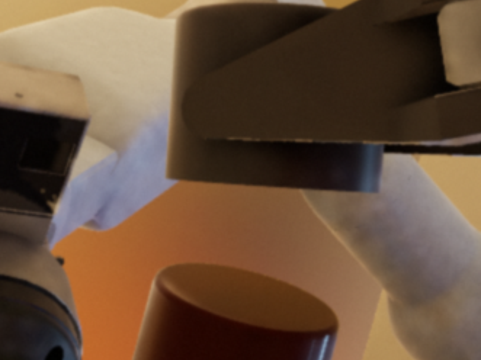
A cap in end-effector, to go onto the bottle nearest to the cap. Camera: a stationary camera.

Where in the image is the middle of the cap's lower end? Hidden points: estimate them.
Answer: (272, 185)
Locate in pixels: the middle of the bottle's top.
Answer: (247, 294)
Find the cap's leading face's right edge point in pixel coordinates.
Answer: (380, 192)
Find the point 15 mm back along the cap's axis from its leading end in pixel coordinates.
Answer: (279, 81)
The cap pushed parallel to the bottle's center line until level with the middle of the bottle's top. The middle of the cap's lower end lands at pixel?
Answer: (244, 293)
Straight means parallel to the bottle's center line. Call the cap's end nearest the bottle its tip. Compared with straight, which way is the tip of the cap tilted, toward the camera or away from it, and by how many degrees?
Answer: Toward the camera, 9°
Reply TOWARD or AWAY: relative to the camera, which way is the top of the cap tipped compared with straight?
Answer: AWAY
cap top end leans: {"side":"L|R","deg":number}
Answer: {"side":"L","deg":11}
